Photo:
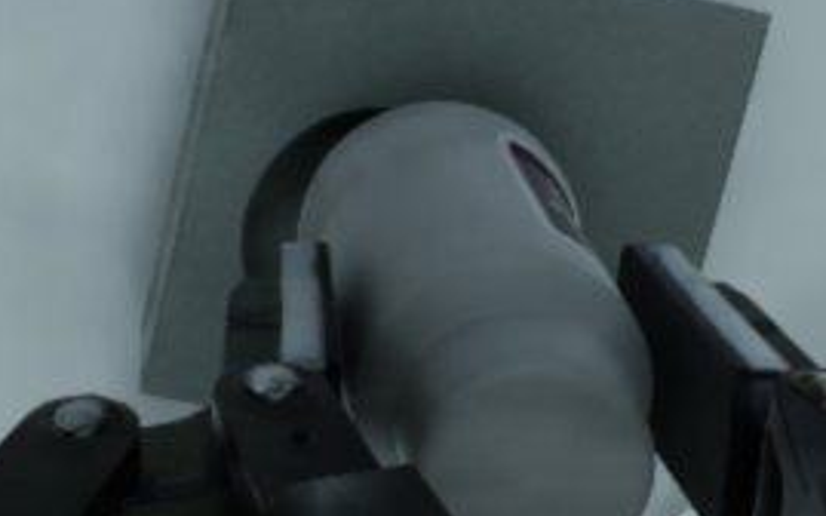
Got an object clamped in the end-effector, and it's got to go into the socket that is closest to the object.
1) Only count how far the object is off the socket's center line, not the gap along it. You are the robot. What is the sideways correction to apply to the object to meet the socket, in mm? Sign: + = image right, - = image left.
-8.6 mm
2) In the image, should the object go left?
Yes
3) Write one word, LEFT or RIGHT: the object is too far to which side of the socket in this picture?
RIGHT
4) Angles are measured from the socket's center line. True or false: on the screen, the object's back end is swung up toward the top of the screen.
False
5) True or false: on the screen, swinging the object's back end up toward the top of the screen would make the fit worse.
False
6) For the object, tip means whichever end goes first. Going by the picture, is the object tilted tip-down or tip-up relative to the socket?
tip-up
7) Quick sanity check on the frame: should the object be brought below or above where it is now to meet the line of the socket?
Below
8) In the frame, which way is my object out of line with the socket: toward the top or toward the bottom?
top
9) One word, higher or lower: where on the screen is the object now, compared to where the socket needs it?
higher
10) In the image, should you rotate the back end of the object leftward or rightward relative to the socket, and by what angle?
Rightward, 5.7°
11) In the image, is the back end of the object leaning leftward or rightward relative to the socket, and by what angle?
Leftward, 5.7°
